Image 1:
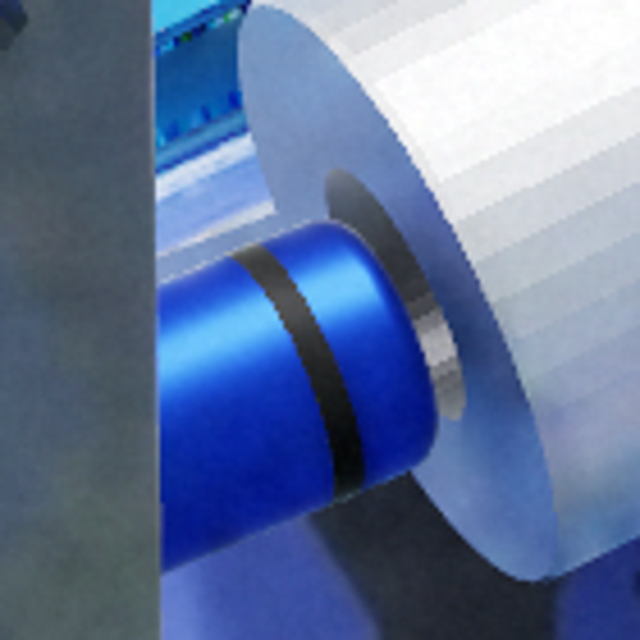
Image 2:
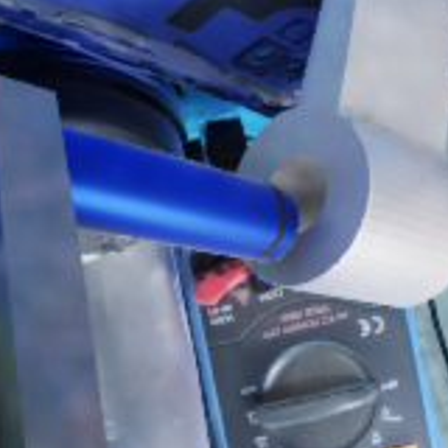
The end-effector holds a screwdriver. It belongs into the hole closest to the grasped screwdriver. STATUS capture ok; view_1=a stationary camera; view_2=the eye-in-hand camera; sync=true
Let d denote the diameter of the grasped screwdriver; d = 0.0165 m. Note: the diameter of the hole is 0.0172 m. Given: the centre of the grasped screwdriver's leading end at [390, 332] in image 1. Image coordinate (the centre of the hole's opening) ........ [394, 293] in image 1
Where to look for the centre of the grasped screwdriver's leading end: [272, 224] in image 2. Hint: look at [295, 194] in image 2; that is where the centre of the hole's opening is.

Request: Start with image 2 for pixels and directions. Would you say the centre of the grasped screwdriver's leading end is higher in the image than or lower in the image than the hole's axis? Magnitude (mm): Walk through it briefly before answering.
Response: Leading end at [272, 224], hole at [295, 194]
Gap along the axis ≈ 3.2 mm
Pushed straight in, it lands at [282, 227]
Its miss has a component of 35.2 px down in the image
Scale that way ≈ 4.67 px/mm
Offset = 35.2 / 4.67 = 7.5 mm
Answer: lower, 7.5 mm

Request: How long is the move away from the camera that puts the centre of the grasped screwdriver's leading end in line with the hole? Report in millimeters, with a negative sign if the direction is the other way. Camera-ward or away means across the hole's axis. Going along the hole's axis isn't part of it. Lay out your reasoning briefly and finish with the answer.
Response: Image 2: leading end at [272, 224], hole at [295, 194]
Image 1: leading end at [390, 332], hole at [394, 293]
Let g be the gap along the axis, d the offset away from image 2's camera, and s the offset downward in image 2
s ≈ 7.5 mm
In image 2 it looks 2.8 mm out along the axis: 0.66 g + 0.75 d - 0.03 s = 2.8
In image 1 it looks 1.3 mm out along the axis: 0.97 g + 0.03 d - 0.25 s = 1.3
Solving: g = 3.2 mm, d = 1.2 mm
Answer: -1.2

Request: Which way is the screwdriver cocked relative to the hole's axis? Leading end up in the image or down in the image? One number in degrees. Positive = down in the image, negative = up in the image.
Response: -1

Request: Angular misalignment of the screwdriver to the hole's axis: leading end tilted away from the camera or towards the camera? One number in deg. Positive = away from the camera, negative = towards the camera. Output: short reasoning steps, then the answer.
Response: Leading end at [272, 224]
50 mm back along its center line: [96, 183]
If it were straight, that would be at [86, 177]
The difference has a component of 10.4 px towards the camera
At about 3.26 px/mm, that's 10.4 / 3.26 = 3.2 mm
Its back end leans asin(3.2 / 50) = 4° that way, so its leading end points away from the camera
Answer: 4
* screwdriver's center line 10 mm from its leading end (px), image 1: [242, 394]
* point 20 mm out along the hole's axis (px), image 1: [109, 435]
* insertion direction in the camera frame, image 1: [0.88, -0.43, 0.18]
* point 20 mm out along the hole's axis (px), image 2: [232, 175]
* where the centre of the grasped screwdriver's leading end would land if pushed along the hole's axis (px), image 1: [436, 309]

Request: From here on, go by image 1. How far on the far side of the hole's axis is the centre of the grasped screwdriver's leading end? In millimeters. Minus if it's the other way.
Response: -7.4

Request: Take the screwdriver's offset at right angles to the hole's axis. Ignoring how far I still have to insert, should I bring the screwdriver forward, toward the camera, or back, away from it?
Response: I should bring it back.
